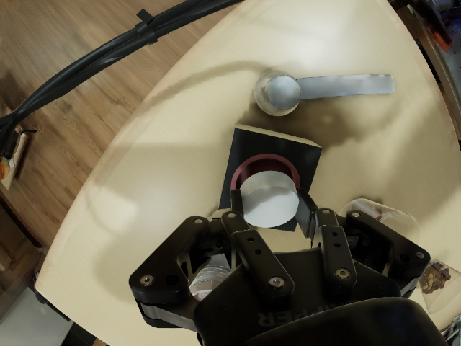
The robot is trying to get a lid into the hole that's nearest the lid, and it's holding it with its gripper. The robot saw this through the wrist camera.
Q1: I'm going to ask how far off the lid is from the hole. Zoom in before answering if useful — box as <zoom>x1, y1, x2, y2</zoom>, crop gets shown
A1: <zoom>200, 120, 320, 240</zoom>
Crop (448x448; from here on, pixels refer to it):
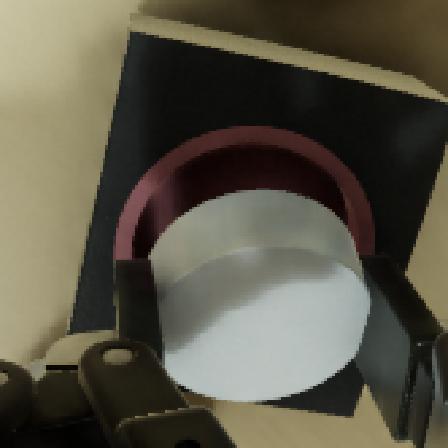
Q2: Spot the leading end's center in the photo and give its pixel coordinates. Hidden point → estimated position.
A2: [252, 274]
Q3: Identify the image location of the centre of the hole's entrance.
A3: [247, 254]
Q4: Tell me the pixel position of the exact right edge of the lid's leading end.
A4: [355, 247]
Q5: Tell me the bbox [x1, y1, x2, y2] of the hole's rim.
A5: [132, 143, 359, 353]
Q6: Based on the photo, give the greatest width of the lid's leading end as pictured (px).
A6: 212 px
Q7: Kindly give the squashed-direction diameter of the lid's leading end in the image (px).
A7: 154 px
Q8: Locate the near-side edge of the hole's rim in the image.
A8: [213, 149]
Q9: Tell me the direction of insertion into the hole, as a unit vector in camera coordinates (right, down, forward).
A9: [0.03, -0.33, 0.94]
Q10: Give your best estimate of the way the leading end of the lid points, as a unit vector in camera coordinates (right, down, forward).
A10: [0.01, -0.61, 0.80]
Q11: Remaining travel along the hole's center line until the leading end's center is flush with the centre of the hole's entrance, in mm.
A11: 9.3 mm
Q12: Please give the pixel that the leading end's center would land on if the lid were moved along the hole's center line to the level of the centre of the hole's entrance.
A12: [246, 256]
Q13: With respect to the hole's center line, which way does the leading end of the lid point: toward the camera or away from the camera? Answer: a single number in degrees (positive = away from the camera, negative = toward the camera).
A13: -18
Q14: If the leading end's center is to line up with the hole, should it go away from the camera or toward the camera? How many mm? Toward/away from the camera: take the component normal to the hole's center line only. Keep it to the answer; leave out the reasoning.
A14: toward, 0.5 mm
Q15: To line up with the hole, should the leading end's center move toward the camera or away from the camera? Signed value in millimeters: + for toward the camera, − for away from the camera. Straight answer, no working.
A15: 0.5
